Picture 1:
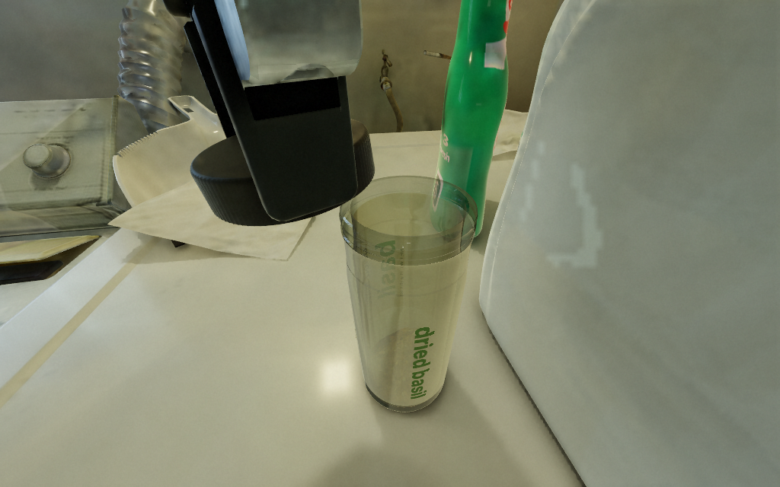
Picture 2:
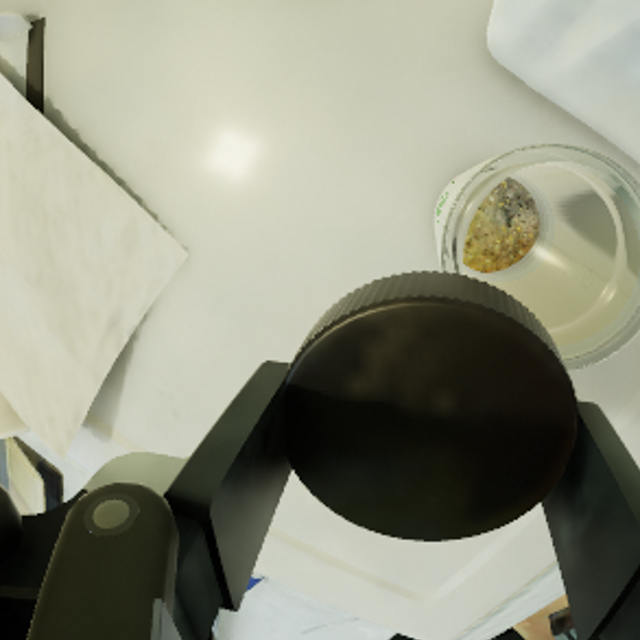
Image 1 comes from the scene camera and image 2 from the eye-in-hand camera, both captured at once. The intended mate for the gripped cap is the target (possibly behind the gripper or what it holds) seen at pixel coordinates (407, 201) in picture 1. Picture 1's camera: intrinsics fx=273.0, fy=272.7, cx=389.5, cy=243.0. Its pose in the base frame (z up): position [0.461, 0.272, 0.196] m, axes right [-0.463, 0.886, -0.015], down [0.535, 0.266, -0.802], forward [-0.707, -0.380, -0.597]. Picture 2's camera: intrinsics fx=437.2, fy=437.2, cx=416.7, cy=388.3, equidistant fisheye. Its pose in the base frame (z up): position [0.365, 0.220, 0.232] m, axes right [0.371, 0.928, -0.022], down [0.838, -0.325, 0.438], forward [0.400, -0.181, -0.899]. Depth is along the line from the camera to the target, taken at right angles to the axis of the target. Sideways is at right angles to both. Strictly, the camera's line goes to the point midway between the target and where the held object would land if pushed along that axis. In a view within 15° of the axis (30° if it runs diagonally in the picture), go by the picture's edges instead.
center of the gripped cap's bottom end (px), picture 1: (297, 181)
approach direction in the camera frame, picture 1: [0.02, 0.80, 0.60]
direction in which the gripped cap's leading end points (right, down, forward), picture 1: [0.11, 0.77, 0.62]
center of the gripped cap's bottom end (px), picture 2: (429, 403)
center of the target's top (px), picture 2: (564, 264)
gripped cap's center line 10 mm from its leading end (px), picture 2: (427, 436)
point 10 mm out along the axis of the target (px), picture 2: (582, 274)
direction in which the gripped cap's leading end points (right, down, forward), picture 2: [0.05, -0.52, 0.85]
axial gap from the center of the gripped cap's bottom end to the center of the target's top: 7 mm
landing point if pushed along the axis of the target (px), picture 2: (428, 387)
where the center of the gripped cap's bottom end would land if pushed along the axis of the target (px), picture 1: (301, 199)
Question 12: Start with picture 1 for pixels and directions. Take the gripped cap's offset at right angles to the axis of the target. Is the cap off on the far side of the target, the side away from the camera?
Yes
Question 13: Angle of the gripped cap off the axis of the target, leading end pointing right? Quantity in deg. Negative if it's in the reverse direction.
+6
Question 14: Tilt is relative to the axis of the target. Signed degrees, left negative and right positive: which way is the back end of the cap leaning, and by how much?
-6°
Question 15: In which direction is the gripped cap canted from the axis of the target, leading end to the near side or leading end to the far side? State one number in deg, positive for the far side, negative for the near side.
+1
